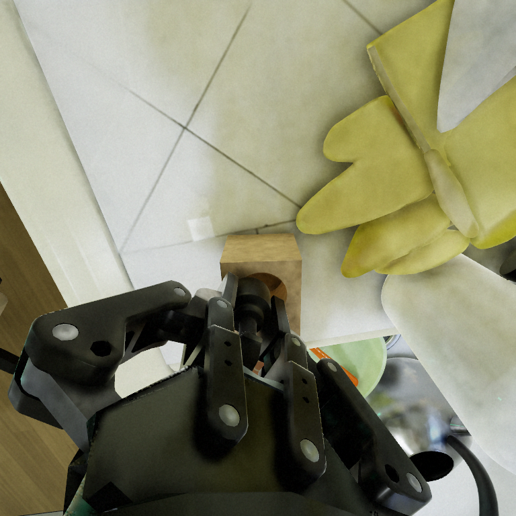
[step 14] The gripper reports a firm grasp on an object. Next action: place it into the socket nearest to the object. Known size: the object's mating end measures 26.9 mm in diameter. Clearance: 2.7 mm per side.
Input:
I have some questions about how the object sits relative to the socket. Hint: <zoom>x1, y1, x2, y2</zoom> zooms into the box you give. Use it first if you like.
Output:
<zoom>170, 230, 350, 410</zoom>
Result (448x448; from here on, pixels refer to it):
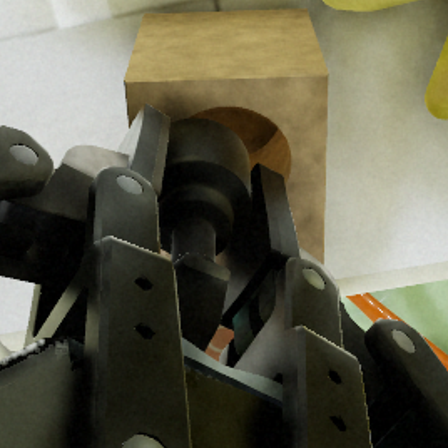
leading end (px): (195, 165)
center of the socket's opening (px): (227, 163)
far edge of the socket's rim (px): (225, 216)
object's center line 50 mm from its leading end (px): (187, 293)
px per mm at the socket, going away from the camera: 3.4
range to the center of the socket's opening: 18.4 cm
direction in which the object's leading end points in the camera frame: [0.00, -0.35, 0.94]
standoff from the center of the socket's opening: 2 mm
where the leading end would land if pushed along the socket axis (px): (196, 160)
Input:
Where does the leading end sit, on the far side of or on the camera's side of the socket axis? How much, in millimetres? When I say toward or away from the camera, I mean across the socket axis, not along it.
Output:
camera's side, 1 mm
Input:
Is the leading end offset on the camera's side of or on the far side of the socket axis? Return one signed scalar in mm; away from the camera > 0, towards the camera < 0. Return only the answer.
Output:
-1
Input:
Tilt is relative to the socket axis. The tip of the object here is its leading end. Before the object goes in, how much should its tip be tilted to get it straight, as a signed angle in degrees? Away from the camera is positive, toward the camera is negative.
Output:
-3°
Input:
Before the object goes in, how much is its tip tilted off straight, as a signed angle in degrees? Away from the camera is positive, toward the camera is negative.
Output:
+3°
